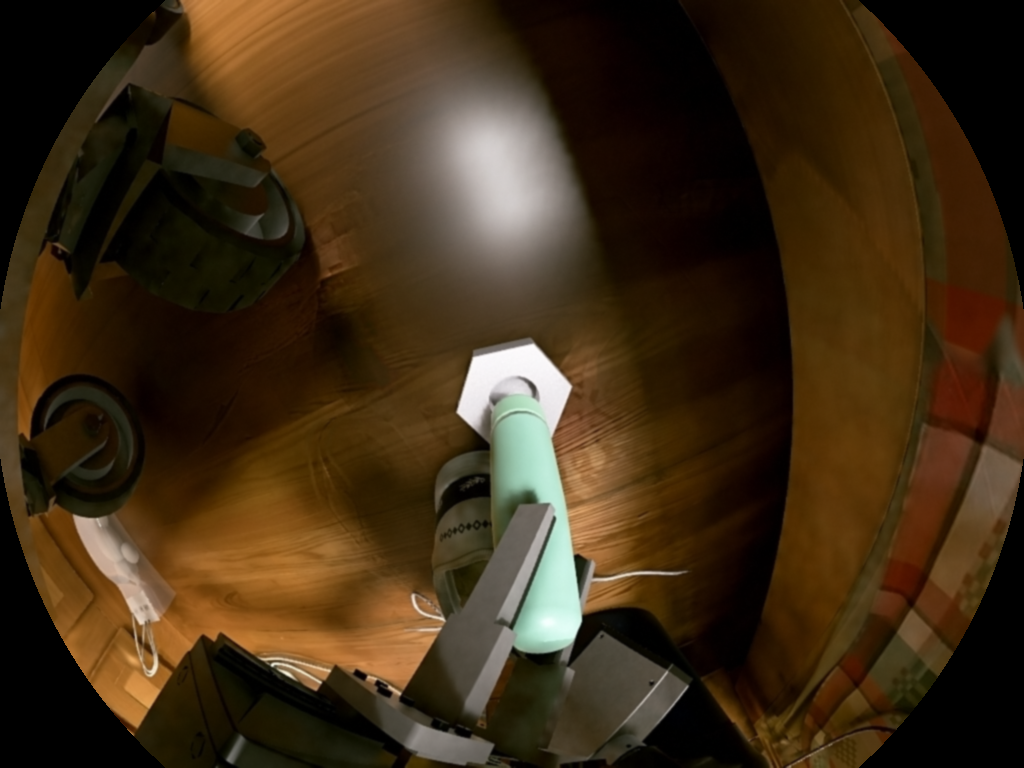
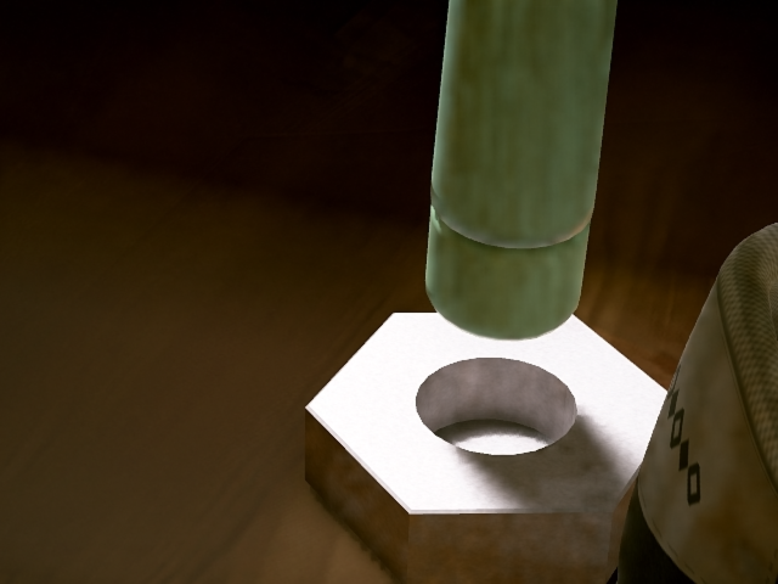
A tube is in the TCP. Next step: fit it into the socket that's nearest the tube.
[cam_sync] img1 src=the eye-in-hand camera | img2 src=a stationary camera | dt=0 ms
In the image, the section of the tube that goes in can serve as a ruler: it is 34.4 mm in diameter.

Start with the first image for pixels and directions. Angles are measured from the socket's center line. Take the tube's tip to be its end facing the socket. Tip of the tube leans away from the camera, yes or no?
No
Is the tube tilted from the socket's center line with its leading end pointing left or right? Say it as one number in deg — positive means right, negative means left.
3
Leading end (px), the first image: (517, 416)
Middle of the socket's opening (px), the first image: (514, 400)
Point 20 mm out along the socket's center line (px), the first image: (516, 410)
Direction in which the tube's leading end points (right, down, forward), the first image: [-0.04, -0.38, 0.92]
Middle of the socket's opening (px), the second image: (496, 404)
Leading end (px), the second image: (501, 296)
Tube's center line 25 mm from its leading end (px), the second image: (511, 204)
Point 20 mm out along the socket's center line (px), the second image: (501, 333)
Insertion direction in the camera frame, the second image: [-0.03, 0.83, 0.56]
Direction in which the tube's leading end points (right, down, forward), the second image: [-0.05, 0.79, 0.61]
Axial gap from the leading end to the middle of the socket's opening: 30.3 mm
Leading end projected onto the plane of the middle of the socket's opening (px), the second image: (494, 404)
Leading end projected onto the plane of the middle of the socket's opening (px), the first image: (514, 399)
